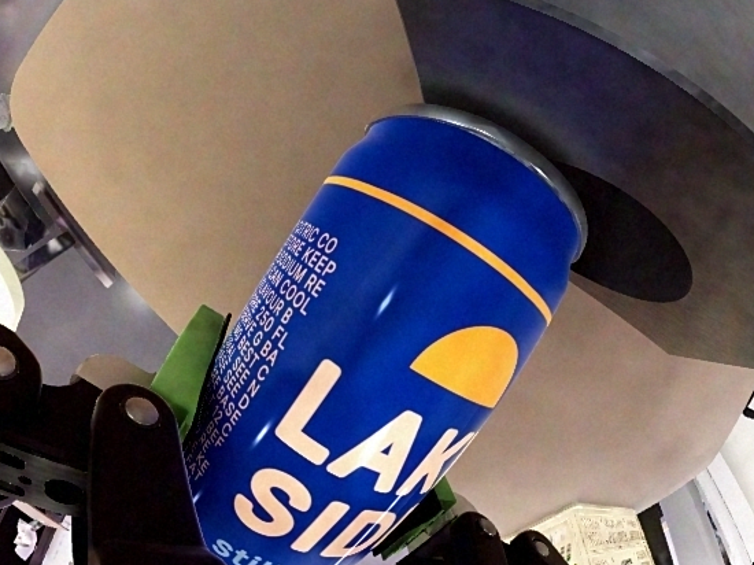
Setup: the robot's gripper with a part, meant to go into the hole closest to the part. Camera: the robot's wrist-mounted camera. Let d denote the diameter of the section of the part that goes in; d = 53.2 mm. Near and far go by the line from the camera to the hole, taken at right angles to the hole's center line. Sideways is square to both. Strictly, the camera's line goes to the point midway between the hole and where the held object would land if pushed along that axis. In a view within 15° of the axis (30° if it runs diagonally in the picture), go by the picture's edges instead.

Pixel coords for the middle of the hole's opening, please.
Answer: (579, 237)
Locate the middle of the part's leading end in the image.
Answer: (477, 182)
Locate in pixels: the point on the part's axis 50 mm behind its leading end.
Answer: (352, 384)
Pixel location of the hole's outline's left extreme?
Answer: (473, 175)
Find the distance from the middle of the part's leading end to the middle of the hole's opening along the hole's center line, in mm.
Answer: 2.4 mm
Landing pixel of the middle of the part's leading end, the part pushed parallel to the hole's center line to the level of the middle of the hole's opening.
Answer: (482, 174)
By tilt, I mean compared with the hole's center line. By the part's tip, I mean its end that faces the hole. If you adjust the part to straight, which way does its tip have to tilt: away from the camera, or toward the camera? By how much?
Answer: Toward the camera, 3 degrees
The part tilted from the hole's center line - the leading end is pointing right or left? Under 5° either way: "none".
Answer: none
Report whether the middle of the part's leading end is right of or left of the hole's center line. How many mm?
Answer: left, 25.3 mm
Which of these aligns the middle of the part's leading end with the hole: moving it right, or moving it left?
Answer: right
